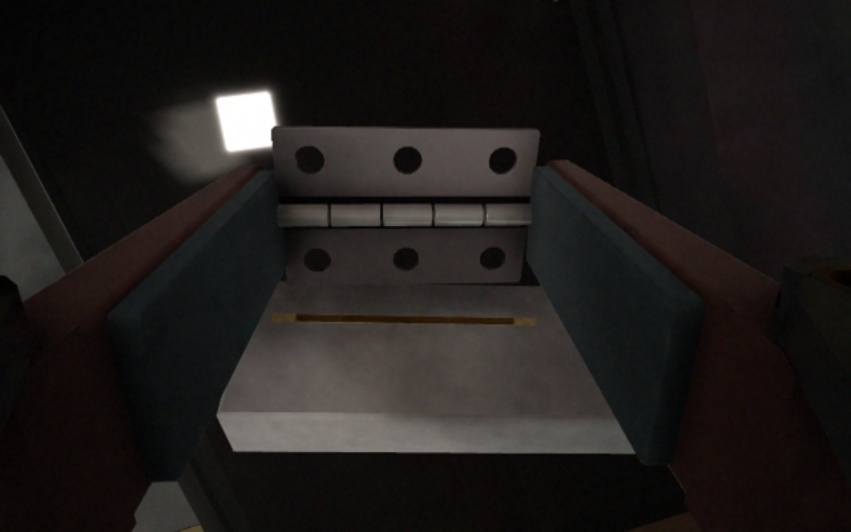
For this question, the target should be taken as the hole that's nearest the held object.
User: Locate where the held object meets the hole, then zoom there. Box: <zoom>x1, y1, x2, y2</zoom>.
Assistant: <zoom>240, 30, 680, 470</zoom>
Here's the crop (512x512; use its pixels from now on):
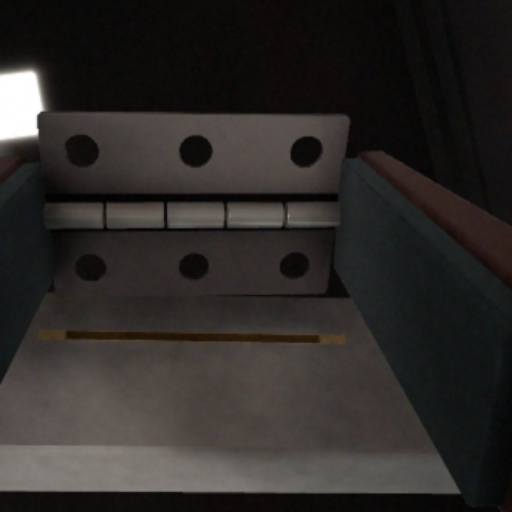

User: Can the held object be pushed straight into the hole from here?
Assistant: Not yet. Tilt the held object's tail end 17 deg to the near side, pivoting on its leading end. Twist it 3 deg clockwise, as seen from its tail end. Then push it straight in.

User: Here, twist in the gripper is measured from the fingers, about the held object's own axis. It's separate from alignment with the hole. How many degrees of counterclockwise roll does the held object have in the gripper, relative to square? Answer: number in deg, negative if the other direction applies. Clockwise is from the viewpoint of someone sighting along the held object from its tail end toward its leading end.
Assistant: 2
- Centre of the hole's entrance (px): (193, 337)
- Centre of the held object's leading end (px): (193, 294)
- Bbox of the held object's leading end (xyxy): [55, 290, 326, 298]
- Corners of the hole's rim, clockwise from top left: (65, 330), (319, 335), (320, 343), (64, 339)

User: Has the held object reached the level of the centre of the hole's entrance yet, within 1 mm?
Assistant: No
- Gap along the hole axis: 12.3 mm
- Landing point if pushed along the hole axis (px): (192, 336)
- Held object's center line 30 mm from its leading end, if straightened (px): (197, 158)
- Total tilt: 17 deg
